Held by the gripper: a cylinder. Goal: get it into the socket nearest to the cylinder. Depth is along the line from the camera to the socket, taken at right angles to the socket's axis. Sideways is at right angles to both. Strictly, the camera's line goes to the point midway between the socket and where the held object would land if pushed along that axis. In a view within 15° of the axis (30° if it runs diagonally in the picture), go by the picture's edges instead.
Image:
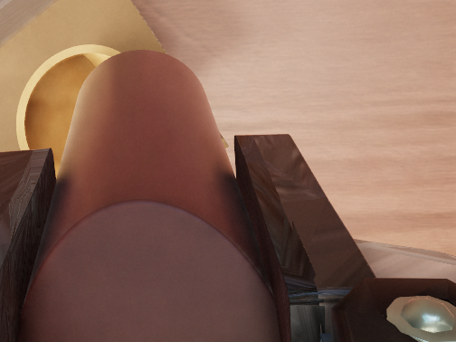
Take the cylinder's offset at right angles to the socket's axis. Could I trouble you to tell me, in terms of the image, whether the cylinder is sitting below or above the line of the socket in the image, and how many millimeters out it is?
Above, 5.2 mm
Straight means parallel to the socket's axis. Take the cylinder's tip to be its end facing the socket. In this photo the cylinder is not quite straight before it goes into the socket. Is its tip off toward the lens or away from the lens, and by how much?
Away from the lens, 21°
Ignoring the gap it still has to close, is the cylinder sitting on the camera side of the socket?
No
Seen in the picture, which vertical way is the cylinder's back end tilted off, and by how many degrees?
Down, 19°
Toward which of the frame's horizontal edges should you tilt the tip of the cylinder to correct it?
Toward the bottom edge
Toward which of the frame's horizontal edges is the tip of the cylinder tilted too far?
Toward the top edge
